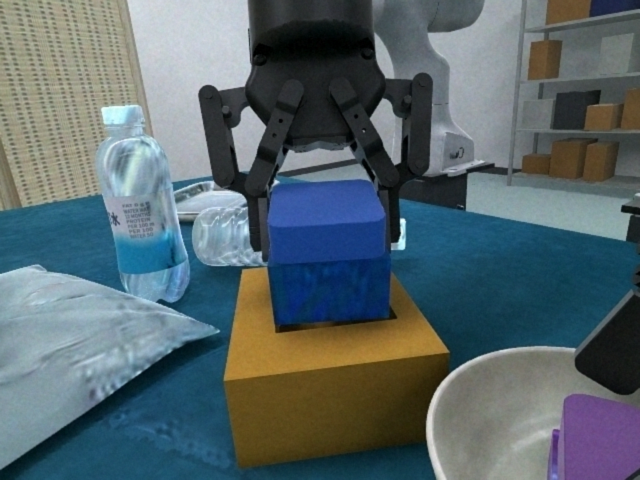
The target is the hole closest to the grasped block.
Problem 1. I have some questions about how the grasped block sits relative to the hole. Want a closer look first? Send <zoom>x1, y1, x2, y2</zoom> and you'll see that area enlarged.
<zoom>220, 170, 450, 400</zoom>
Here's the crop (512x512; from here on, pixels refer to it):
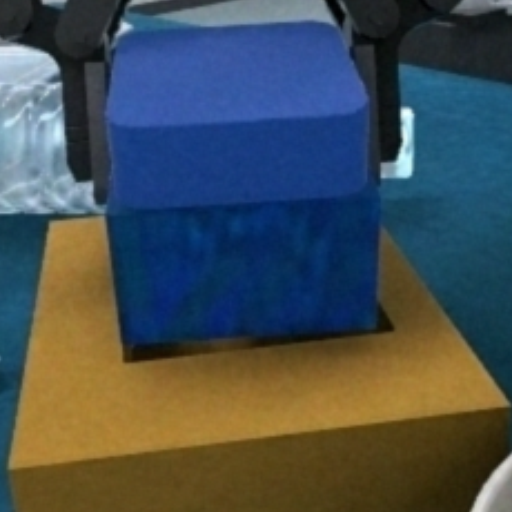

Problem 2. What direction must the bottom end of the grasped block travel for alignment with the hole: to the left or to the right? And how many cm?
0.00 cm

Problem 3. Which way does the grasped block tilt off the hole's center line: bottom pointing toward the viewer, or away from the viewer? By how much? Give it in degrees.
Away, 9 degrees

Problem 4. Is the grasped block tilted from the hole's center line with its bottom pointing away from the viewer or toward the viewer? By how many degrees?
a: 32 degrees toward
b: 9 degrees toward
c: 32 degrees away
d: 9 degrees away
d

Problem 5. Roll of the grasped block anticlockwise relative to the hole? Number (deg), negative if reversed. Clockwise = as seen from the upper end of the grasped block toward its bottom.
-5

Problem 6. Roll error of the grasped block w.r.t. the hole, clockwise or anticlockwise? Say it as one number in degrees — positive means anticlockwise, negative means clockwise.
-5

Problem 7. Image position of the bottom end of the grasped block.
(241, 262)

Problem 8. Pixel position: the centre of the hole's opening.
(242, 284)

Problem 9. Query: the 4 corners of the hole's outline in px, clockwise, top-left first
(120, 247), (333, 225), (396, 331), (122, 363)

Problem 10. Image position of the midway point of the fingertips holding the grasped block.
(236, 188)

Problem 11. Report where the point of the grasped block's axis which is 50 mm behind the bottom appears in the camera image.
(233, 96)

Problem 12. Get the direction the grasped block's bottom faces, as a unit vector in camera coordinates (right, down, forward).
[0.05, 0.88, 0.48]

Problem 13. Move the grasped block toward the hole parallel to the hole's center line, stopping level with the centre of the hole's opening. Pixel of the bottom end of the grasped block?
(242, 283)

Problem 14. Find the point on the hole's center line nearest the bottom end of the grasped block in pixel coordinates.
(241, 264)

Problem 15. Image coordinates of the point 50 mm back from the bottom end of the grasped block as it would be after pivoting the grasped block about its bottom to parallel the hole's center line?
(229, 85)
